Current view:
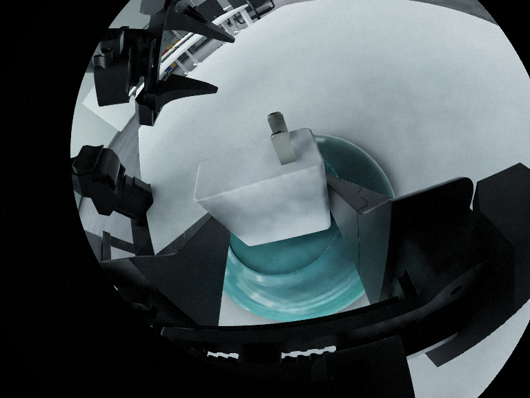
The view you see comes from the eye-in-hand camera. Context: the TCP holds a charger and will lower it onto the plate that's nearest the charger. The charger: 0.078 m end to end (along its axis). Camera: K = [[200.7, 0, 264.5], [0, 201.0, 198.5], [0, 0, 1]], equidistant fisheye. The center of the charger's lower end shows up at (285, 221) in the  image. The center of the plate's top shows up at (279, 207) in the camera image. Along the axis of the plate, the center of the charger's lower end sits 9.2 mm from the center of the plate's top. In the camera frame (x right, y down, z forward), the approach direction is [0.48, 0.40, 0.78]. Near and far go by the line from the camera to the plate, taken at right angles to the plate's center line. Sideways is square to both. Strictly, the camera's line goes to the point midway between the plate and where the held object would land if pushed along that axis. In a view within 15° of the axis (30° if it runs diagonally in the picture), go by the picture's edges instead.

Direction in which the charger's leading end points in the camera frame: [0.32, 0.51, 0.80]

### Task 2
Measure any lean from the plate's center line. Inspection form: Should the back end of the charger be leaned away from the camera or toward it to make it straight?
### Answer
The back end should be leaned 3° away from the camera.

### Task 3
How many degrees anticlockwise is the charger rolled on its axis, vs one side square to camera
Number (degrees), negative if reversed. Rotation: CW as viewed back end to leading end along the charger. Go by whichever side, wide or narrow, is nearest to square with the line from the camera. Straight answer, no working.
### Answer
-18

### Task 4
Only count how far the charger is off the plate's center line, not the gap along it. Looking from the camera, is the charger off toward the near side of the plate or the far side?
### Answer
Near side
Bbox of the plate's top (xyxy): [222, 147, 354, 282]
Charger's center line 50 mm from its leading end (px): (260, 177)
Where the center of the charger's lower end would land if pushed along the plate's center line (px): (290, 225)
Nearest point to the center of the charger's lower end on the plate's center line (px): (274, 202)
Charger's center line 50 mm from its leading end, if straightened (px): (244, 188)

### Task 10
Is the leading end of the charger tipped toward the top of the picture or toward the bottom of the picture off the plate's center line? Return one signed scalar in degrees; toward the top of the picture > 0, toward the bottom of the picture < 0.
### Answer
-10

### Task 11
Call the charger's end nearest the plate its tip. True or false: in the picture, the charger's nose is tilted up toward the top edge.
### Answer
False
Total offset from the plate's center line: 0.0180 m
